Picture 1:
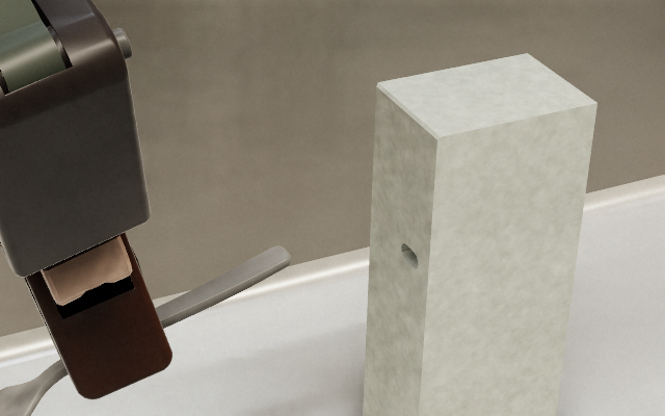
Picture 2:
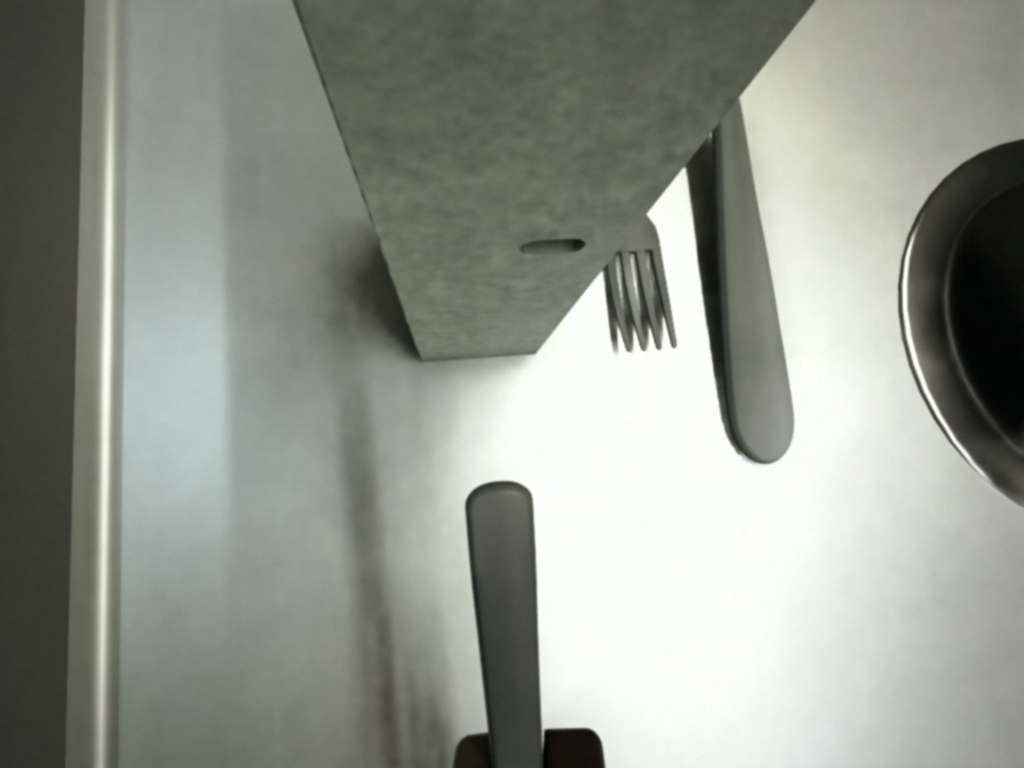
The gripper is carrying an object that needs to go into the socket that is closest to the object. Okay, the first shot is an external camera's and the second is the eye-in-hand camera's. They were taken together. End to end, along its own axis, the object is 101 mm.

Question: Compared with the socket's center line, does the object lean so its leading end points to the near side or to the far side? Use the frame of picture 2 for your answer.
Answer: Near side
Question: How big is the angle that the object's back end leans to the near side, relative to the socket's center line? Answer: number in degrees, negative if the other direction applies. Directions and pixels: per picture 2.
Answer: -17
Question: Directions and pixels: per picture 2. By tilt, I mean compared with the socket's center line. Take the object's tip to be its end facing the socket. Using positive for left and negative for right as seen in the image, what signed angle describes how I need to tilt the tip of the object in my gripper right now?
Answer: 3°
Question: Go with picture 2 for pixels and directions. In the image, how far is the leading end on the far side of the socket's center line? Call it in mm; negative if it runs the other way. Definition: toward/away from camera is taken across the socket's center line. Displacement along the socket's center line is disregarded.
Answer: -3.9
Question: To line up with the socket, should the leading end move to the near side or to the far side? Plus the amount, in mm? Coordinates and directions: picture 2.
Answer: Far side, 3.9 mm
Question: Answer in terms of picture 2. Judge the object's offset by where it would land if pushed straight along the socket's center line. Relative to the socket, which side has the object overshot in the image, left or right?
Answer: Left
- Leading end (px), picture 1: [288, 252]
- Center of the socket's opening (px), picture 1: [409, 255]
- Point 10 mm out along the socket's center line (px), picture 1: [370, 265]
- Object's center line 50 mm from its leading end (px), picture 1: [86, 360]
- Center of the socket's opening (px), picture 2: [552, 246]
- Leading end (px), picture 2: [497, 482]
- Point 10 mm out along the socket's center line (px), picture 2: [561, 330]
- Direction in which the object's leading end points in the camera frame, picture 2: [-0.06, -0.98, -0.17]
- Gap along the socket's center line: 26.1 mm
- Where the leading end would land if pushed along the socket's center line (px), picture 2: [476, 241]
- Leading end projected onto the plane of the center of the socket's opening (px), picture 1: [391, 227]
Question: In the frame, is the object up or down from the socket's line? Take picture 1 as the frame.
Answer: It's up from the line in the frame.
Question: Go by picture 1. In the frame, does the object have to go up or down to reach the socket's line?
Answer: It has to go down in the frame.
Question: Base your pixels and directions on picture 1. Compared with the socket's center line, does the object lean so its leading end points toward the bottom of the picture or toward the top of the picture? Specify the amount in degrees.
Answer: Up, 14°
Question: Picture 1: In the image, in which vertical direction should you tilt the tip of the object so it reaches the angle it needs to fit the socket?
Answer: Down
